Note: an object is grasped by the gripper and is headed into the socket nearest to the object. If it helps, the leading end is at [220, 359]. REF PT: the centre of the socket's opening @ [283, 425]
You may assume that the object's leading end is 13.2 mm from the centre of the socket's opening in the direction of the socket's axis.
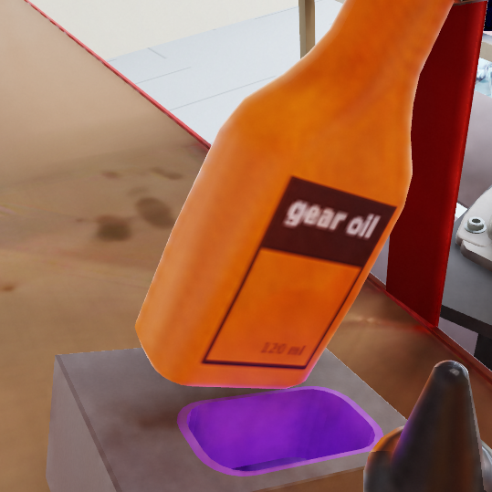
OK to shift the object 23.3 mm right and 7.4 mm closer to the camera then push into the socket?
Not yet. Swing the object's rear end 14° left, pivoting on its leading end. Then make that move, and slide it straight in.
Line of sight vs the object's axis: 60°
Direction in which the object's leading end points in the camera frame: [-0.41, 0.82, 0.39]
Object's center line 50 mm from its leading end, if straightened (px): [250, 205]
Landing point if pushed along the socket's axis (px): [213, 395]
